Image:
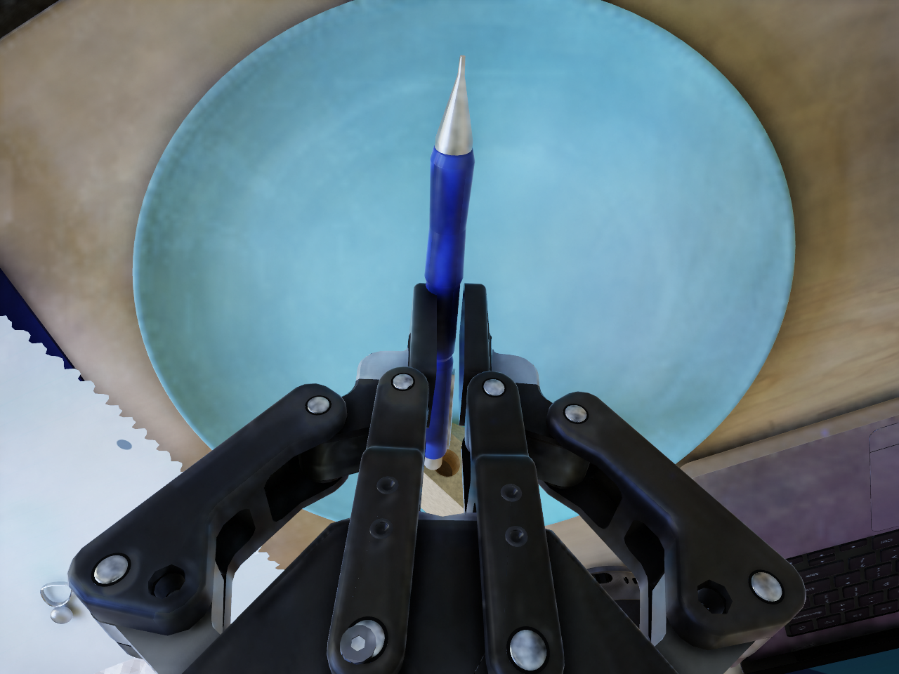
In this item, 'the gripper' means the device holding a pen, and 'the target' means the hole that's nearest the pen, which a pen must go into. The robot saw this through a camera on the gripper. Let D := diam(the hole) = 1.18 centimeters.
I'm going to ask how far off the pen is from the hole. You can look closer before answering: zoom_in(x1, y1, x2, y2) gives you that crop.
zoom_in(370, 400, 490, 520)
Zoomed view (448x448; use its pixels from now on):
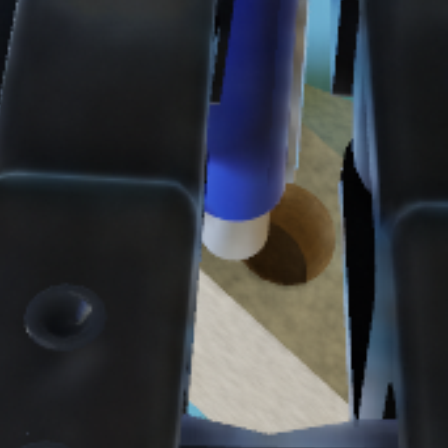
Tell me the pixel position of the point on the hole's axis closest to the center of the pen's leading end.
(312, 196)
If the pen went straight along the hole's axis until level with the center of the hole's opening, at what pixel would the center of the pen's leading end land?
(207, 273)
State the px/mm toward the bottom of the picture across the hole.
8.8
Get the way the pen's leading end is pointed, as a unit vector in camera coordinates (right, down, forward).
[-0.06, 0.75, 0.66]
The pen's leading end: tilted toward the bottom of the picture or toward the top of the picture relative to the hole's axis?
down
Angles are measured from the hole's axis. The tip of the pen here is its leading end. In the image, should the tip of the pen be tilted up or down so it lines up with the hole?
up
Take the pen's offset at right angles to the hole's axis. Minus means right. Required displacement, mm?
-8.4 mm
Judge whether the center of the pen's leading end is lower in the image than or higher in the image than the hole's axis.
lower
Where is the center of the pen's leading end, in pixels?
(233, 237)
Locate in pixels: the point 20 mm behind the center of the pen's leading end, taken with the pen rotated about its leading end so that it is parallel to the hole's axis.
(286, 163)
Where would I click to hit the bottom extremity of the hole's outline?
(284, 285)
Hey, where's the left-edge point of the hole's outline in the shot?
(231, 227)
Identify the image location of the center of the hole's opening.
(284, 233)
